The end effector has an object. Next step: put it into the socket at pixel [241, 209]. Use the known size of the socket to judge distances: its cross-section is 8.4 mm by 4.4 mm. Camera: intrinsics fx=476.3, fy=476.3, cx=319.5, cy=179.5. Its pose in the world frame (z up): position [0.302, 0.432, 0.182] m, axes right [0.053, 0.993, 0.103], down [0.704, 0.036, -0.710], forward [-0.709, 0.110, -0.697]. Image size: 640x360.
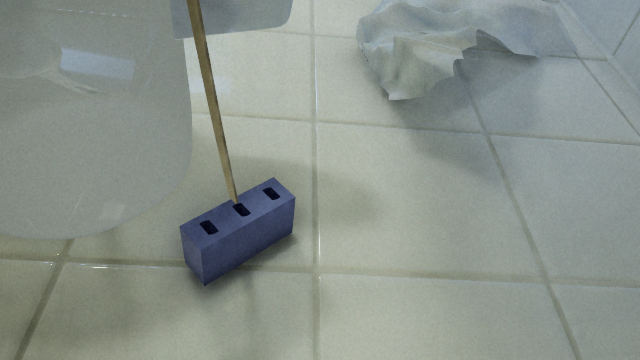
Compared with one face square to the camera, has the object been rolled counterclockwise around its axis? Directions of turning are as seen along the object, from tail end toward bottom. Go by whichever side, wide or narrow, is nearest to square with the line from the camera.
yes

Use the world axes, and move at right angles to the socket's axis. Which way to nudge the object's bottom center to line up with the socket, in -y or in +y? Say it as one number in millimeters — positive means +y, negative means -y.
+2.5

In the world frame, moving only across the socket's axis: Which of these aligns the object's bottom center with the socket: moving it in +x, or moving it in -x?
-x

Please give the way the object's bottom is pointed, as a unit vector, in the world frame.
[-0.07, 0.08, -0.99]

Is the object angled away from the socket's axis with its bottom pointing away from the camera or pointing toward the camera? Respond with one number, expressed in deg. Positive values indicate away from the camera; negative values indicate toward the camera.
+4

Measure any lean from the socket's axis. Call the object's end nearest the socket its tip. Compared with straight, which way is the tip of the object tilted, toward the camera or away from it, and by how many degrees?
Away from the camera, 4°

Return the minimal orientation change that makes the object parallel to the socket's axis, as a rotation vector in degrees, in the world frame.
[-5, -4, 0]

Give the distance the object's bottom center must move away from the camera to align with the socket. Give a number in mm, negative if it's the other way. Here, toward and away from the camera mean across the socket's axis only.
+5.6

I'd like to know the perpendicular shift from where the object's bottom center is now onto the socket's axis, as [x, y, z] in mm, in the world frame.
[-5.8, 2.5, 0.0]

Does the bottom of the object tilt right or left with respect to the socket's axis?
right

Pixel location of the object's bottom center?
[234, 200]

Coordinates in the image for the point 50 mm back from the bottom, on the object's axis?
[217, 104]

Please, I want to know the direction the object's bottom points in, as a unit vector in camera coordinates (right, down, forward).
[-0.03, 0.66, 0.75]

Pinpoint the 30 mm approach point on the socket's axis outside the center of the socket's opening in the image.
[240, 158]

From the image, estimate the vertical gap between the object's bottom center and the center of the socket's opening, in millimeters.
12.2 mm

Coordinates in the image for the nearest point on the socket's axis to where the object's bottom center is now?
[241, 190]

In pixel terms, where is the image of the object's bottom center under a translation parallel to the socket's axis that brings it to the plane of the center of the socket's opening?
[234, 219]

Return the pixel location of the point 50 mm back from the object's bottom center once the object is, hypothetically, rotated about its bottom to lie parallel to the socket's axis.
[230, 98]
